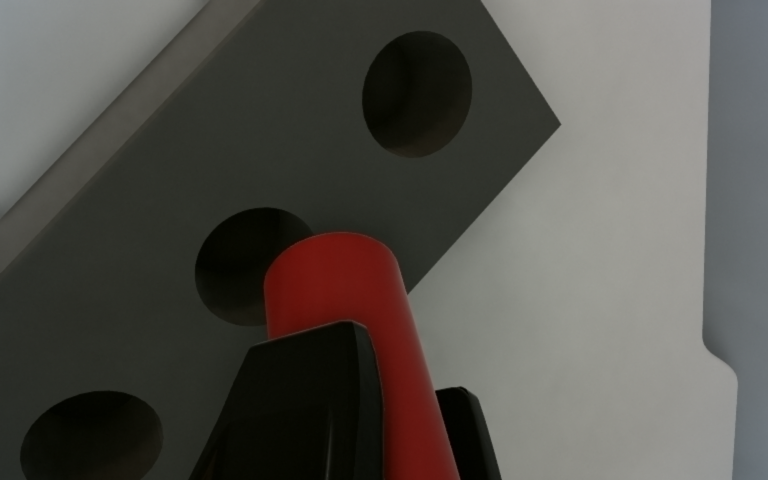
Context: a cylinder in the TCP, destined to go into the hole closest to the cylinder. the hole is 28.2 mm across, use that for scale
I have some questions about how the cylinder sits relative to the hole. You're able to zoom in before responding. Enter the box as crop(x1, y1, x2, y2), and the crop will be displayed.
crop(150, 100, 460, 410)
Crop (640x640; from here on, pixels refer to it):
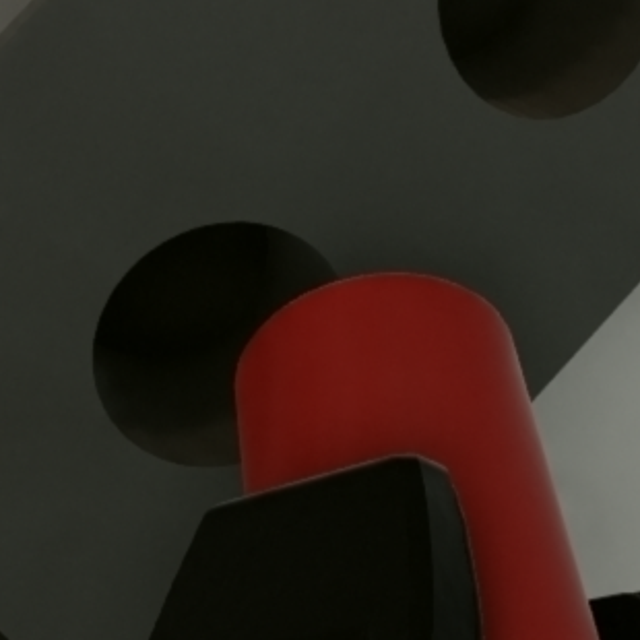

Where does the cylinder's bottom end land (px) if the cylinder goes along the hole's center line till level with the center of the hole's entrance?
[314, 300]

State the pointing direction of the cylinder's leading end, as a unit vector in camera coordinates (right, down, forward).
[-0.20, -0.71, 0.67]

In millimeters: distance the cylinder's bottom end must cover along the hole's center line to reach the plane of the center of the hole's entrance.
18 mm

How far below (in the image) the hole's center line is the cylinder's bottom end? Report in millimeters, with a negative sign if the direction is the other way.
-4

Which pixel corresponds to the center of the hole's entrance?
[228, 348]

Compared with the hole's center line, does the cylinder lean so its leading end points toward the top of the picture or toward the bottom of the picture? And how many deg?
up, 24°

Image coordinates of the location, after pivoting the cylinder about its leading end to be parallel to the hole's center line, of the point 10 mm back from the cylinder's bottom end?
[415, 407]

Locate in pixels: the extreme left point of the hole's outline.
[92, 372]

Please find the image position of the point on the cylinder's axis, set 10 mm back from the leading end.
[390, 446]

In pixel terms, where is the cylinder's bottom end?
[374, 364]
